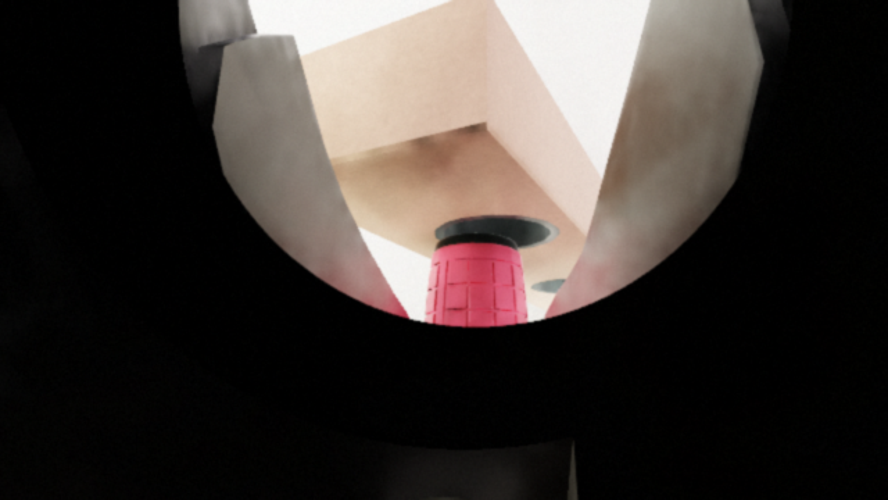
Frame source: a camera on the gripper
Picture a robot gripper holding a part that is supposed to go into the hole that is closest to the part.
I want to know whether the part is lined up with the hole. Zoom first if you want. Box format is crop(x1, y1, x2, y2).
crop(410, 150, 700, 440)
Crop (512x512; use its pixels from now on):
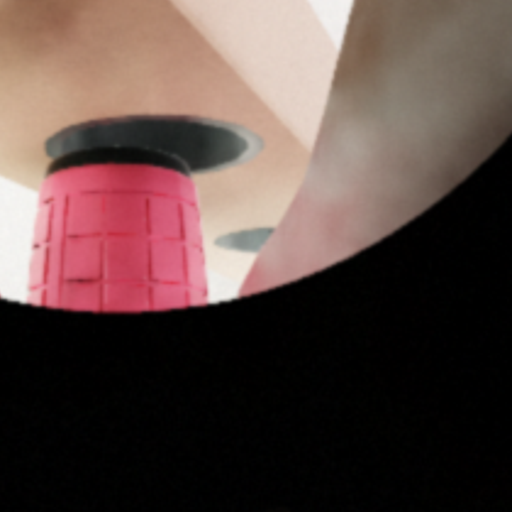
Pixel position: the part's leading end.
(117, 158)
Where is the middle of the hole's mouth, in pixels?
(152, 149)
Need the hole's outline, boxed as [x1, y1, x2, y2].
[60, 120, 248, 173]
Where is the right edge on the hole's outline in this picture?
(247, 149)
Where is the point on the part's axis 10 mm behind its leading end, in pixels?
(117, 238)
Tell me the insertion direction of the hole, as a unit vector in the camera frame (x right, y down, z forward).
[0.02, -0.97, 0.26]
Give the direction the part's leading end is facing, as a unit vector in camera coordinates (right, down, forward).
[0.02, -0.96, 0.28]
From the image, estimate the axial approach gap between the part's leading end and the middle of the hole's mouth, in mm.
0.2
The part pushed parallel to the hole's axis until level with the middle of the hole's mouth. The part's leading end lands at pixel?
(117, 156)
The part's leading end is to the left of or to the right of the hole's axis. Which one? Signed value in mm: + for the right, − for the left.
-4.2
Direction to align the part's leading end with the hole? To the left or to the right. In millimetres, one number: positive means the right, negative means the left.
+4.2
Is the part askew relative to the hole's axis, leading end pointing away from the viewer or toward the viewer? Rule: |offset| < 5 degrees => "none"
none
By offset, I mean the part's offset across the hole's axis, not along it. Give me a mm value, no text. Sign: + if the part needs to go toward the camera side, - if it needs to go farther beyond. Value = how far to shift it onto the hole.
3.0
